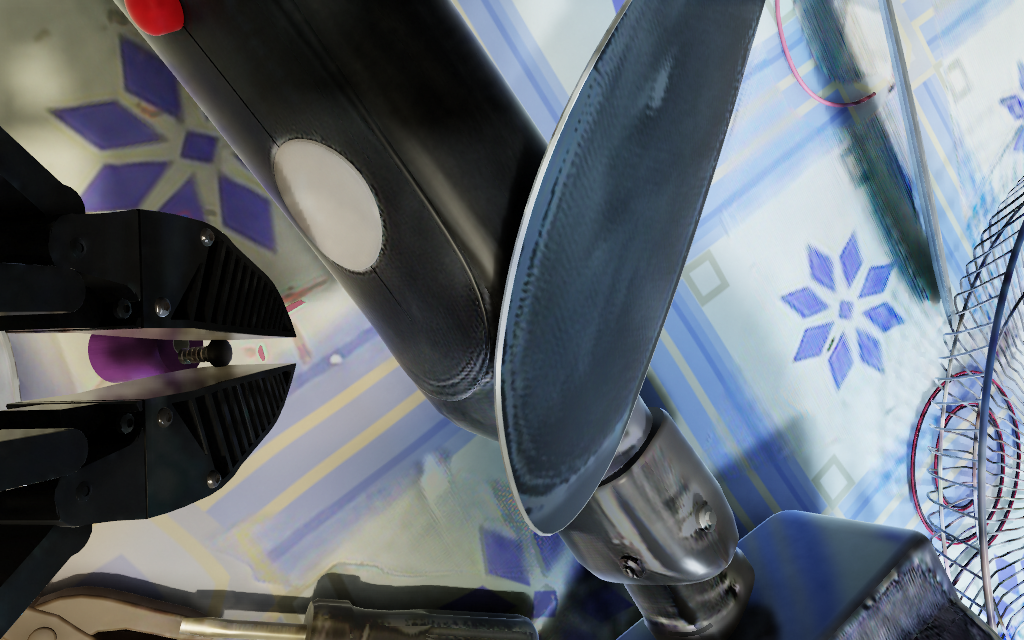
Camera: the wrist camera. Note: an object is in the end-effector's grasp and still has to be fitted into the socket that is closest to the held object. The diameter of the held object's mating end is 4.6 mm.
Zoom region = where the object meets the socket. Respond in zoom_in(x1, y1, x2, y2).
zoom_in(100, 300, 240, 440)
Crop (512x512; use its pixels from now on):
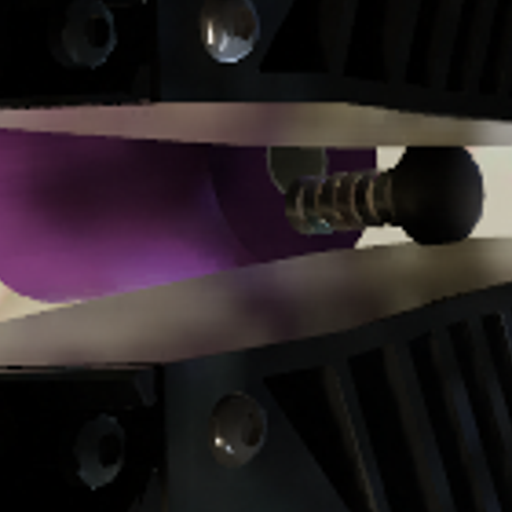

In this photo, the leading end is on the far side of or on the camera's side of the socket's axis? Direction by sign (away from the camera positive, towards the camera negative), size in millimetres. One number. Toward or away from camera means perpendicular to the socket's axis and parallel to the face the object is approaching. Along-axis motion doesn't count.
-7

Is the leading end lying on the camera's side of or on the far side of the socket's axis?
Camera's side

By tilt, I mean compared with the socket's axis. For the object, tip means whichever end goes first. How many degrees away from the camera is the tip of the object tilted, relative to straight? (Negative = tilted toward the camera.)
3°

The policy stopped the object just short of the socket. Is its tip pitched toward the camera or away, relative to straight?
Its tip is pitched away from the camera.
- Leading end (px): (285, 207)
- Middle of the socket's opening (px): (297, 158)
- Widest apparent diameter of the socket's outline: 76 px
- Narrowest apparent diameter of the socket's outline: 54 px
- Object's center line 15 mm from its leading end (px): (448, 191)
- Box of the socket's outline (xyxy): [269, 121, 324, 195]
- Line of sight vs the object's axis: 47 degrees
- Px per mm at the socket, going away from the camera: 8.9
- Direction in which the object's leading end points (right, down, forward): [-0.96, 0.09, 0.28]
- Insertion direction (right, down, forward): [-0.97, 0.11, 0.22]
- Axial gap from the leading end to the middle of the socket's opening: 5 mm
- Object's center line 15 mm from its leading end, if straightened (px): (456, 187)
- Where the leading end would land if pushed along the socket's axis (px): (235, 213)
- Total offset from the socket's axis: 8 mm
